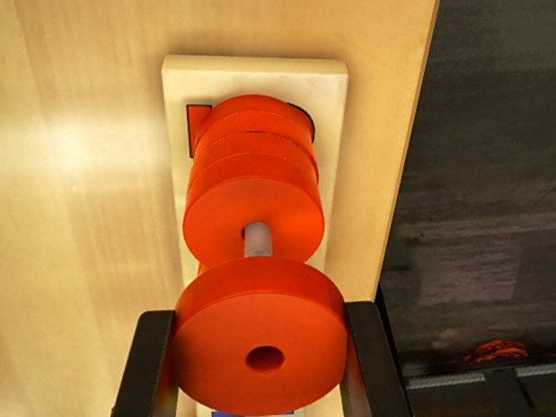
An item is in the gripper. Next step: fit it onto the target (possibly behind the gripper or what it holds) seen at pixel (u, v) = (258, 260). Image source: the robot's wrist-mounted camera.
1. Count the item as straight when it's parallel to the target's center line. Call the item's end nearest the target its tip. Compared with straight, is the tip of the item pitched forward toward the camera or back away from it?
The tip is pitched back away from the camera.

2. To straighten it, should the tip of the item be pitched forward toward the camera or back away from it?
The tip should be pitched forward toward the camera.

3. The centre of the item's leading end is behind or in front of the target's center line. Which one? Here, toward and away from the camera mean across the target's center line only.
In front

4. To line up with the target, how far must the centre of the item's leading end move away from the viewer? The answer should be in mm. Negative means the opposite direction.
+2.1
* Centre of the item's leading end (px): (261, 321)
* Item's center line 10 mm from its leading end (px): (261, 358)
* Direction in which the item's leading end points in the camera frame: [-0.09, -0.52, 0.85]

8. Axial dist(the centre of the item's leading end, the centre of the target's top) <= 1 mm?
No
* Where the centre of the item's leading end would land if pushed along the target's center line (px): (259, 254)
